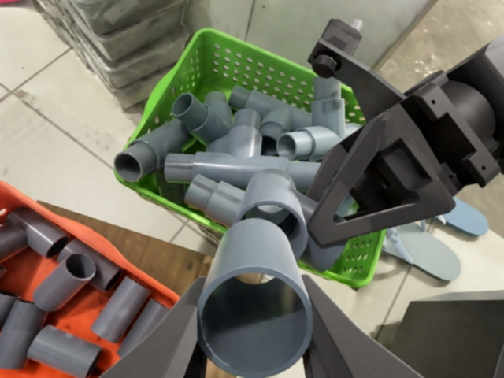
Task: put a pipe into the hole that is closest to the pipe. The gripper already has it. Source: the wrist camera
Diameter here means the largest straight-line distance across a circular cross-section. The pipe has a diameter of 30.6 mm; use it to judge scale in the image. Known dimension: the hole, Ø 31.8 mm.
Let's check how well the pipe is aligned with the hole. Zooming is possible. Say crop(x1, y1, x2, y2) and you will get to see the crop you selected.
crop(100, 98, 380, 378)
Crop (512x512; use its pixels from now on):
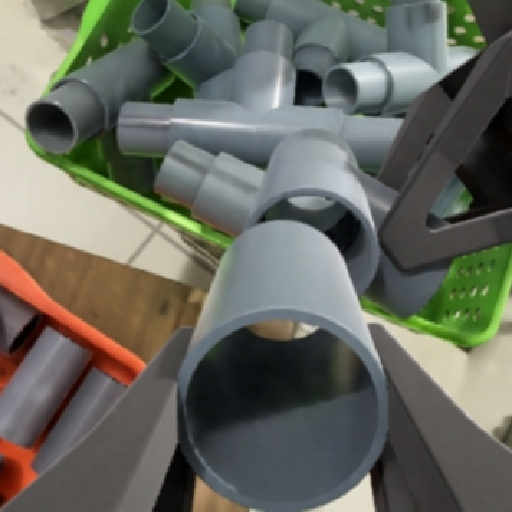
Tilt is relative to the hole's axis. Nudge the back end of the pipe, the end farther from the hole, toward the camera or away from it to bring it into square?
Away from it
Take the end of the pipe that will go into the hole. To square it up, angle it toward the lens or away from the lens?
Toward the lens
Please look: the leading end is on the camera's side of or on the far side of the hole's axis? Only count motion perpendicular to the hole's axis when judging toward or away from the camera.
camera's side
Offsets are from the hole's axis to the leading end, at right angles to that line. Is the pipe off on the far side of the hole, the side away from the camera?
No
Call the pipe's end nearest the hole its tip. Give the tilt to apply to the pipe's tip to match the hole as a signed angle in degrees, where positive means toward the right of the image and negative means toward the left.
+3°
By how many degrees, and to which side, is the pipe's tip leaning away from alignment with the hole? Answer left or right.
3 degrees, left
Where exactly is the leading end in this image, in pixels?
(282, 284)
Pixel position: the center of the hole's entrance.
(308, 253)
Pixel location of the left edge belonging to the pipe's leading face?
(216, 279)
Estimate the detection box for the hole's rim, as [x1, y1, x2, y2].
[249, 195, 369, 308]
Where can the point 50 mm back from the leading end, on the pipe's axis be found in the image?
(281, 390)
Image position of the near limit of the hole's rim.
(314, 195)
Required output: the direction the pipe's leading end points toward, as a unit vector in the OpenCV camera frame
[0.01, -0.12, 0.99]
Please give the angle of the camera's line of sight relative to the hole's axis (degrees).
21°
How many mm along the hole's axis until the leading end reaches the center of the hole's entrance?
25 mm
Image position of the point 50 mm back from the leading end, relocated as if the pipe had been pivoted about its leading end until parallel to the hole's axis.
(262, 422)
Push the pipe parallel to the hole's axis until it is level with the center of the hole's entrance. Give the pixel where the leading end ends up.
(287, 246)
